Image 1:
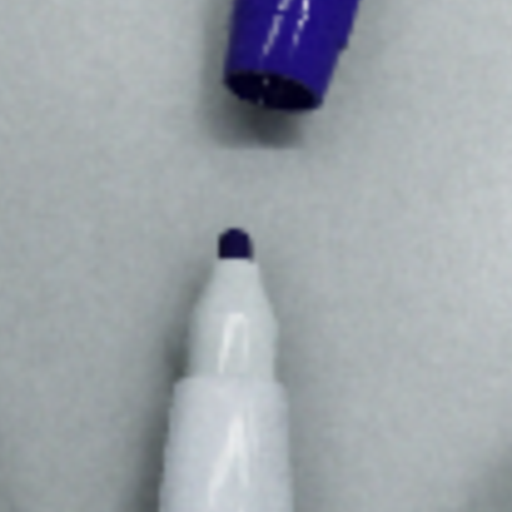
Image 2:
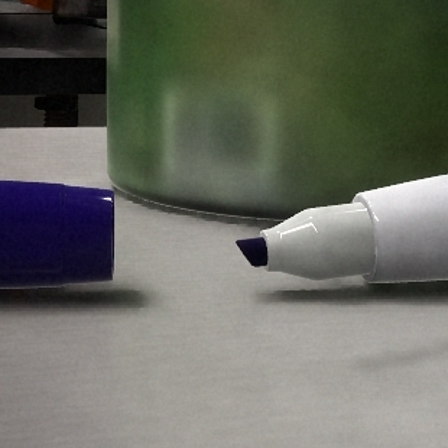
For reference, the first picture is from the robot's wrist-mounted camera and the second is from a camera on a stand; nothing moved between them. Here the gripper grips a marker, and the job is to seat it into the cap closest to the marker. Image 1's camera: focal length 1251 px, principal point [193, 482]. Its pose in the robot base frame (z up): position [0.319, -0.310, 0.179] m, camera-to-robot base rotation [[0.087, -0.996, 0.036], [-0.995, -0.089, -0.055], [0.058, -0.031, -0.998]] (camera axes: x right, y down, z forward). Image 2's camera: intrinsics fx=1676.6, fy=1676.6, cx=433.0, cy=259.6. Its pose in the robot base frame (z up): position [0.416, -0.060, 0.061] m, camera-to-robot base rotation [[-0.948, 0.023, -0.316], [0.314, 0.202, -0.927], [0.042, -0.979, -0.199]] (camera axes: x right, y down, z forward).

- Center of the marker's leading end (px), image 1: [234, 230]
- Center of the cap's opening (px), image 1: [271, 91]
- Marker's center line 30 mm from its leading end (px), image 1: [226, 444]
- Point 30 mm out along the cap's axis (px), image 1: [218, 301]
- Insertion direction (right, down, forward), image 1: [0.25, -0.97, 0.05]
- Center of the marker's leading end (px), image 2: [236, 249]
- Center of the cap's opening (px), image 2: [113, 235]
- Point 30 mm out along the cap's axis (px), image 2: [301, 237]
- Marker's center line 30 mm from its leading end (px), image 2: [410, 227]
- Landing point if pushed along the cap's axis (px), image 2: [113, 248]
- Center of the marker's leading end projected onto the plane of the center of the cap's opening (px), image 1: [268, 96]
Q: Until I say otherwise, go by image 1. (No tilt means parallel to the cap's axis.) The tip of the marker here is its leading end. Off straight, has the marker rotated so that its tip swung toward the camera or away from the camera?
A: Away from the camera
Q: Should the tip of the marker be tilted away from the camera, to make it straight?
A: No
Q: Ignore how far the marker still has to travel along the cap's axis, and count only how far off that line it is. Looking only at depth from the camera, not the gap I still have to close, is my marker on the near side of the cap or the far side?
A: It's on the far side.
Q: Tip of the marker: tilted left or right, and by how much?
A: Left by 12°
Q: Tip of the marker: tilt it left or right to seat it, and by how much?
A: Right by 12°
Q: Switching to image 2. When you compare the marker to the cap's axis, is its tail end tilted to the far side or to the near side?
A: Far side
